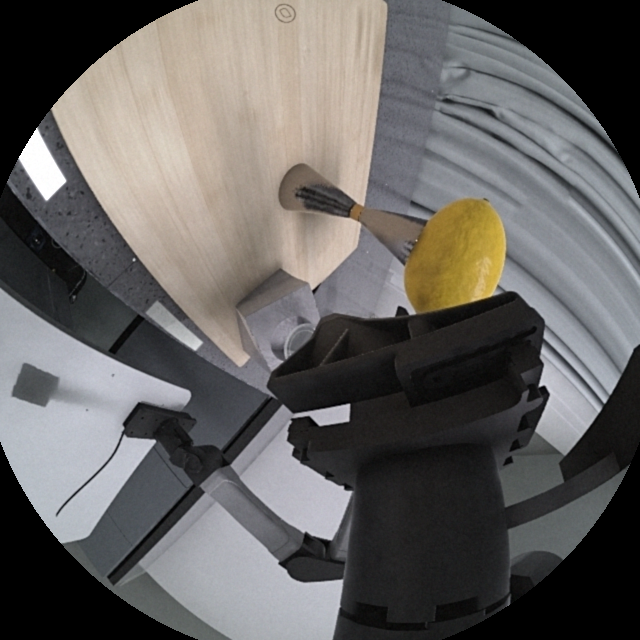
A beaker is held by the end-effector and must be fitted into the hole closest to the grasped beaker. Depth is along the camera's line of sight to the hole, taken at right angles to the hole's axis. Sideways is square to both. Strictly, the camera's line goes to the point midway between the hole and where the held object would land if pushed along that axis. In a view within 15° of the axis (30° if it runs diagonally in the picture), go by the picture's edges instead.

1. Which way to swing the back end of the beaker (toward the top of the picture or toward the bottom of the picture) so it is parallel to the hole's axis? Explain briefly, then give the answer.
Leading end at (304, 347)
10 mm back along its center line: (311, 349)
If it were straight, that would be at (310, 352)
The difference has a component of 3.3 px toward the top of the picture
At about 1.21 px/mm, that's 3.3 / 1.21 = 2.7 mm
Its back end leans asin(2.7 / 10) = 16° that way, so its leading end points toward the bottom of the picture
Answer: Down
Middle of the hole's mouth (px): (293, 339)
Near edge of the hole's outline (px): (277, 325)
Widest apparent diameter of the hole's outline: 50 px
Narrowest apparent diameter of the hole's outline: 40 px
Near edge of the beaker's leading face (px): (287, 333)
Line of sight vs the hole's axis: 36°
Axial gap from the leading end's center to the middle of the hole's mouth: 24.1 mm
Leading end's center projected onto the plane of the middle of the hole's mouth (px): (292, 336)
